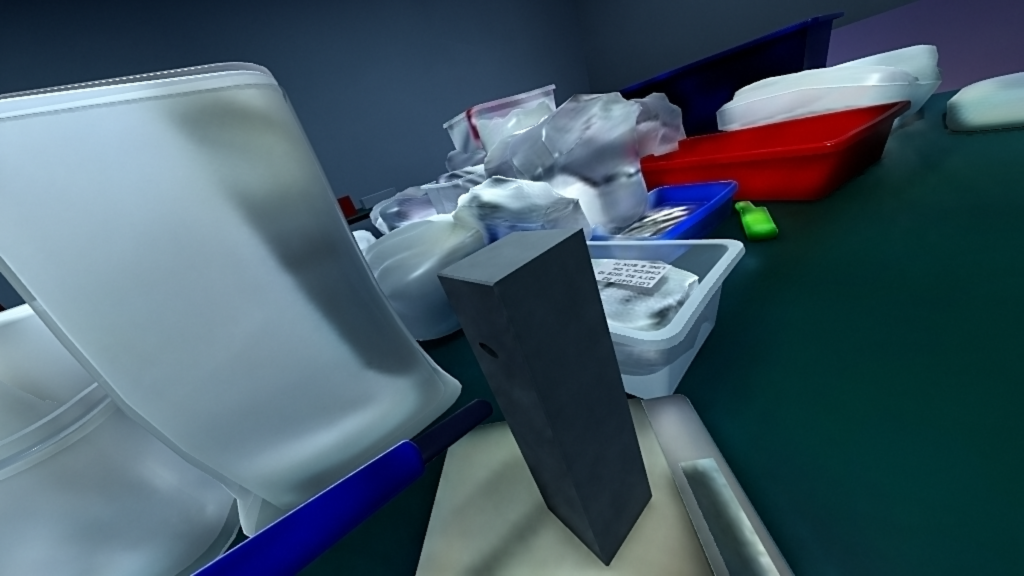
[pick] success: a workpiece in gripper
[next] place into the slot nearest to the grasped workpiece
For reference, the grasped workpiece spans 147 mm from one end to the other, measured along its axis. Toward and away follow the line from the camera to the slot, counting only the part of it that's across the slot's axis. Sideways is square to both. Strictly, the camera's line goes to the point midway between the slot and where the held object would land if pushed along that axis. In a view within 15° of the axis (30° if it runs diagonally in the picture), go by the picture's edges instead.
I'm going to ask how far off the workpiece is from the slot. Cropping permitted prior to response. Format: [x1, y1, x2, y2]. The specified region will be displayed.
[370, 320, 580, 530]
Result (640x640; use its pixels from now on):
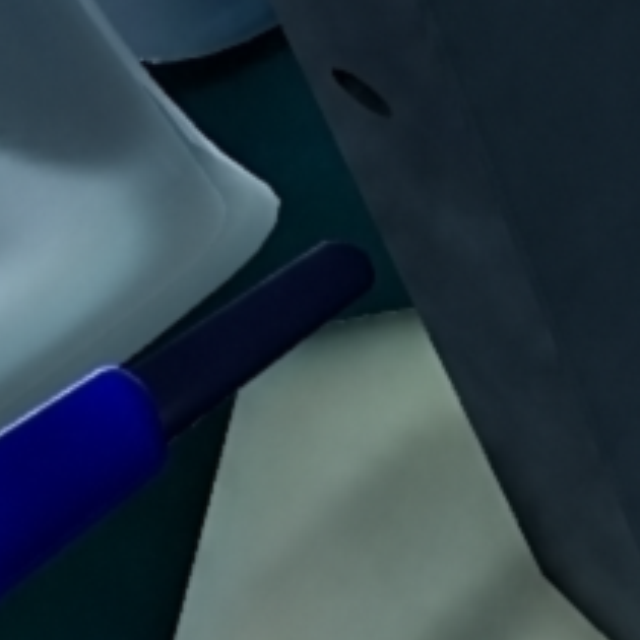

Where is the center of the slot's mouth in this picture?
[361, 92]

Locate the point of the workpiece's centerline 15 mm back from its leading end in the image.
[204, 364]

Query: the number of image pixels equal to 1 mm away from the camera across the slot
3.9

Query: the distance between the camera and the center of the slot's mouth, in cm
8.1 cm

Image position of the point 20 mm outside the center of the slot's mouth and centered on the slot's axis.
[155, 247]

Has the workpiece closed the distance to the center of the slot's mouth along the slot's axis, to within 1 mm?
No

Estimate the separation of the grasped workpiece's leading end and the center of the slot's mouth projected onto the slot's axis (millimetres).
6.8 mm

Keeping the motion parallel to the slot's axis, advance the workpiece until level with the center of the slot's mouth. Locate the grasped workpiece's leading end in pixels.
[427, 198]

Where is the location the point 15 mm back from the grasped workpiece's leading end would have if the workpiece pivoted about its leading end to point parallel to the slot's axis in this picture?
[213, 383]

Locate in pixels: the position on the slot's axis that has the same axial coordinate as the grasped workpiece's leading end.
[297, 140]

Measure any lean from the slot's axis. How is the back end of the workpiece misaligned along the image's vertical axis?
Tilted up

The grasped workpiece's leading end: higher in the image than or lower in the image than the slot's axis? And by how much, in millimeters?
Lower, 10.4 mm

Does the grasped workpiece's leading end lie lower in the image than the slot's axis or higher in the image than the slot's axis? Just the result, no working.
Lower

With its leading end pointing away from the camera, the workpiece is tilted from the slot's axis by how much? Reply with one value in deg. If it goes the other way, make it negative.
5

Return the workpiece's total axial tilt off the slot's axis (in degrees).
8 deg
